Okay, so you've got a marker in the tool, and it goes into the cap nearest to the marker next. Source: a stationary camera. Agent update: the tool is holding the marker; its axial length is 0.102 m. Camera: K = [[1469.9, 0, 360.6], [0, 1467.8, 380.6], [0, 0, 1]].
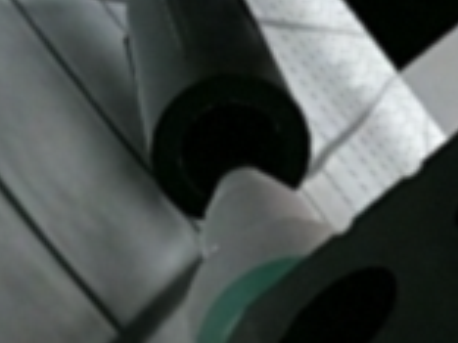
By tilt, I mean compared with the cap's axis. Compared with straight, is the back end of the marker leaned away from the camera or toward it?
Toward the camera

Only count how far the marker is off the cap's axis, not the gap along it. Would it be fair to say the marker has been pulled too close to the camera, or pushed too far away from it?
pulled

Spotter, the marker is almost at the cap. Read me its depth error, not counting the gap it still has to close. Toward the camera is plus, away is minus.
+0.7 mm

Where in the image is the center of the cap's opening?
(232, 153)

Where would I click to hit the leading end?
(239, 180)

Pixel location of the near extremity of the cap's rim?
(215, 106)

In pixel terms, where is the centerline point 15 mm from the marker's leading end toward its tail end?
(262, 244)

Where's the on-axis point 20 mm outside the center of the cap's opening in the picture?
(266, 245)

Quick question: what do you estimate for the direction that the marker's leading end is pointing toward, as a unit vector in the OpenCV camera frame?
[-0.20, -0.48, 0.85]

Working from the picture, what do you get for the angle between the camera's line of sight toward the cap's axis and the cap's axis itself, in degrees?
25

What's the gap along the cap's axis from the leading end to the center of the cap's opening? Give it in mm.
7.6 mm

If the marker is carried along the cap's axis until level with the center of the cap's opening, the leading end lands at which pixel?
(227, 148)

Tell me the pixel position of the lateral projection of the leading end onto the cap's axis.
(244, 185)
